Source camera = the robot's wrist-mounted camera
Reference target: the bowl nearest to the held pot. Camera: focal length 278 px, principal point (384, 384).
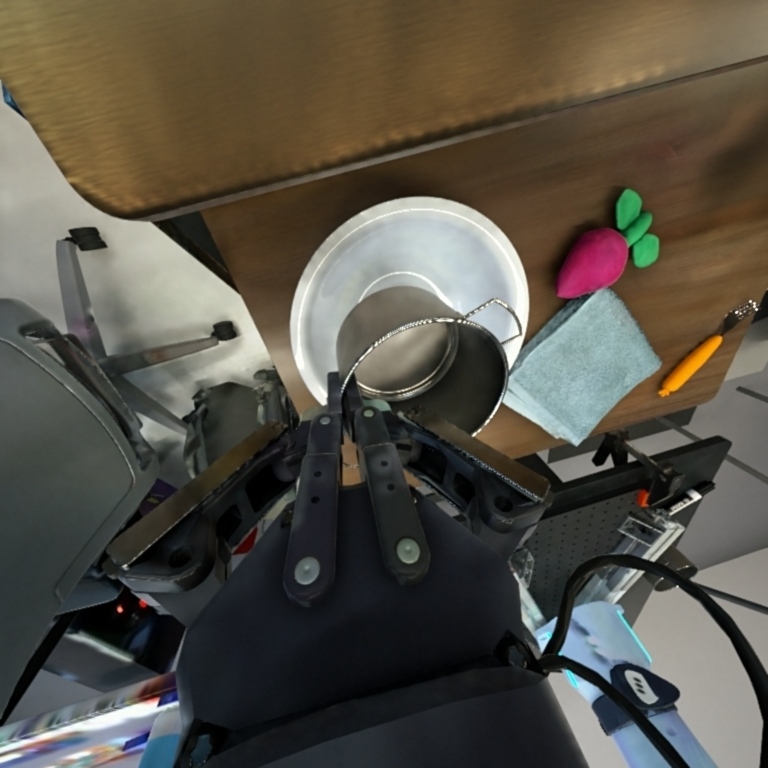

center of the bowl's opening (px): (415, 339)
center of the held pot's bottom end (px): (397, 347)
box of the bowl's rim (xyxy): [302, 210, 520, 427]
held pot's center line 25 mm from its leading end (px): (406, 364)
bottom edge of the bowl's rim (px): (410, 427)
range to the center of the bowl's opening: 24.9 cm
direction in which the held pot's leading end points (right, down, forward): [-0.20, -0.55, 0.81]
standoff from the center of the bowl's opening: 37.2 mm
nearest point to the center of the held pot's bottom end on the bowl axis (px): (428, 356)
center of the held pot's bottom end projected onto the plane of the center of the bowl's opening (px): (388, 331)
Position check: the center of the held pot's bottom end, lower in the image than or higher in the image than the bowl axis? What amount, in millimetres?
8.9 mm higher
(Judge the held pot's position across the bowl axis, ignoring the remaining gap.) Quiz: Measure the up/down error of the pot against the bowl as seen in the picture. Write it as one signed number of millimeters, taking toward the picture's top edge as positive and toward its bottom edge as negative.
+8.9 mm
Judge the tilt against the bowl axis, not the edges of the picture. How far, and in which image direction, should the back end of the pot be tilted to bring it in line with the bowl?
3° to the left
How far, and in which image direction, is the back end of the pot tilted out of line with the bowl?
3° to the right
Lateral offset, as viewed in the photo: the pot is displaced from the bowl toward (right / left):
Left
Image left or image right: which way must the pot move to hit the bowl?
Image right
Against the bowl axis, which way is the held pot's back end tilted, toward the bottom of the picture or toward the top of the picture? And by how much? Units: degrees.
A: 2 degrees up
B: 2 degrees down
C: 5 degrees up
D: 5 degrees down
D
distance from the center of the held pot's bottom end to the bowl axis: 25.7 mm
